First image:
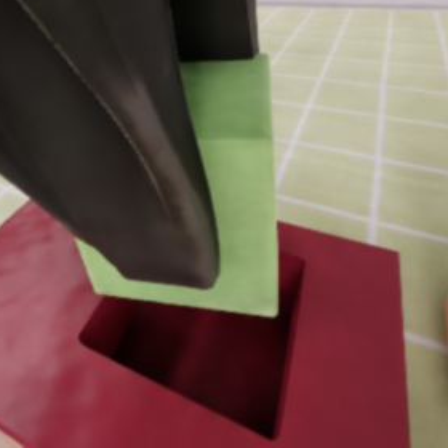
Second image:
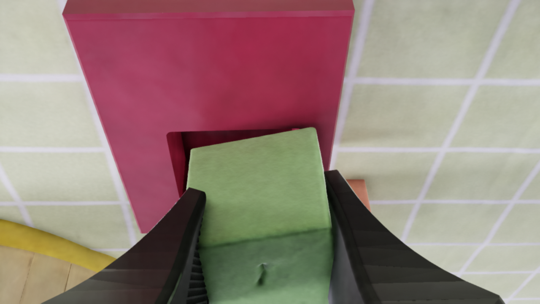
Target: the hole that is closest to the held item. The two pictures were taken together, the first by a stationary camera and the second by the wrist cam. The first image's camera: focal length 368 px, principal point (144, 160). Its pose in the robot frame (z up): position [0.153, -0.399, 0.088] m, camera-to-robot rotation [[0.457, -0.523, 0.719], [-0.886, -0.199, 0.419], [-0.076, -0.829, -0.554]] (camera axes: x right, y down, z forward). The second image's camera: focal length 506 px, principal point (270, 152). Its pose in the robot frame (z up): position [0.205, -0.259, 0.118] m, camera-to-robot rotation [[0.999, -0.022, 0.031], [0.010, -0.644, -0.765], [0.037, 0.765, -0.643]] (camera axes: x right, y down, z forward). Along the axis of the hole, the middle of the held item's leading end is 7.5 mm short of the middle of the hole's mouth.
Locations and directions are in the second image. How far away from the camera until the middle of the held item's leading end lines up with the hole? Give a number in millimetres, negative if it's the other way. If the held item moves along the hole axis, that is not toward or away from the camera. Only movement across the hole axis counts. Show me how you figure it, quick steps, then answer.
The second image: leading end at (264, 179), hole at (236, 171)
The first image: leading end at (191, 235), hole at (201, 296)
Let g be the gap along the axis, d the offset away from the second image's camera, and s the offset to the right in the second image
s ≈ 8.6 mm
In the second image it looks 2.4 mm out along the axis: 0.79 g + 0.61 d - 0.02 s = 2.4
In the first image it looks -2.2 mm across the axis (right is positive): 0.94 d + 0.34 s = -2.2
Solving: g = 7.5 mm, d = -5.5 mm
So: 5.5

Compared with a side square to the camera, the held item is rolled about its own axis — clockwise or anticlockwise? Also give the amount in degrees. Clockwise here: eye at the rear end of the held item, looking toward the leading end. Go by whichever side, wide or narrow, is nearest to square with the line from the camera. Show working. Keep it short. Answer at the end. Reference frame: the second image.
Across its leading end, its midline runs from (206, 188) to (324, 169)
Square to the camera, that would run from (204, 180) to (324, 177)
So it's rolled about 11° anticlockwise
So: anticlockwise, 11°

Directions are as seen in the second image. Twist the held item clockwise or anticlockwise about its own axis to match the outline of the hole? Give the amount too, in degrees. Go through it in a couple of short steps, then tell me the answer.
Across its leading end, its midline runs from (206, 188) to (324, 169)
Matched to the hole, that would run from (204, 180) to (324, 178)
So it's rolled about 12° anticlockwise
So: clockwise, 12°

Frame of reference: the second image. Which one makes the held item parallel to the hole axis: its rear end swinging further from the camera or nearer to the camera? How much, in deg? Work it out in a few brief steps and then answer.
If it were straight, the held item would be seen about 53° from end-on
It's seen about 48° from end-on
Its rear end leans 53 - 48 = 5° nearer to the camera, so its leading end points further from the camera
So: further, 5°

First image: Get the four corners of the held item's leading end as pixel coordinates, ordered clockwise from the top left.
(138, 184), (274, 189), (278, 318), (89, 293)

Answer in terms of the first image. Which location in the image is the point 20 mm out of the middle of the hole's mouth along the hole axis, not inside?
(202, 226)

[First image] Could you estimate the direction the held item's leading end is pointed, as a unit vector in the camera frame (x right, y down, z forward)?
[0.16, 0.84, 0.52]

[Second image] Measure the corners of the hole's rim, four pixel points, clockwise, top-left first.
(164, 131), (301, 128), (294, 203), (181, 206)

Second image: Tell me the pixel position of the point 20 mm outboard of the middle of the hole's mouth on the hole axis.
(235, 226)

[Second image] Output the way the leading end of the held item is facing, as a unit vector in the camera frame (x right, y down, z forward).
[-0.02, -0.70, 0.71]

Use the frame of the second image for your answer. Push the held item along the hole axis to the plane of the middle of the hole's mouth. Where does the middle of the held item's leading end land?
(263, 159)

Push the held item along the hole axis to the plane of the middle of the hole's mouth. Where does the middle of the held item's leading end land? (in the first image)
(192, 258)

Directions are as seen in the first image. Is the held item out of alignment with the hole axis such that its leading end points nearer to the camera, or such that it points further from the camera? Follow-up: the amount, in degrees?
nearer, 1°

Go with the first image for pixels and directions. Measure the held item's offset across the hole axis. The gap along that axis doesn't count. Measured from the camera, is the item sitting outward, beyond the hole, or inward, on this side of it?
Outward

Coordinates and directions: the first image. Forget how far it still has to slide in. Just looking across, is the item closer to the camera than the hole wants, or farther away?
farther away
